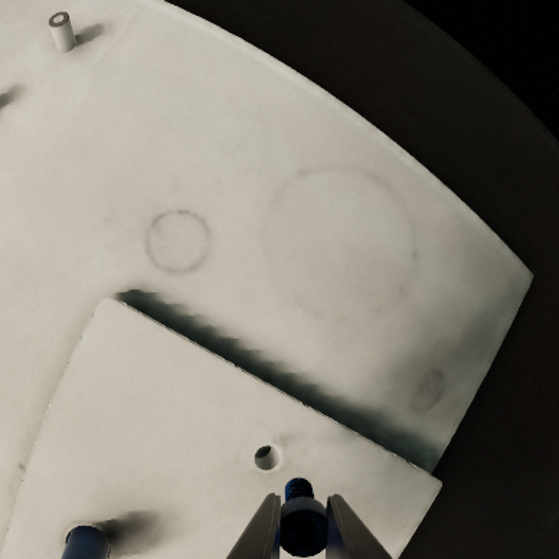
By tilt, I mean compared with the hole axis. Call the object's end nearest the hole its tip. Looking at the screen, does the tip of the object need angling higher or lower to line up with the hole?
Higher
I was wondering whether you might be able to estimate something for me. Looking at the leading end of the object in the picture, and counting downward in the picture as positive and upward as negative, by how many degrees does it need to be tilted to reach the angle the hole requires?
-3°
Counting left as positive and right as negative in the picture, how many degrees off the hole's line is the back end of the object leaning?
13°
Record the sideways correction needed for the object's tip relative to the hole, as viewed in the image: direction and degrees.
Left, 13°
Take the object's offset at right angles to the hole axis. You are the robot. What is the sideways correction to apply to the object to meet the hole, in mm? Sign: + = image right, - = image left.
-2.6 mm
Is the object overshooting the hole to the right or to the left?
right
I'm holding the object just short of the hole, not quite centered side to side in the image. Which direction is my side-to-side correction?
Leftward.
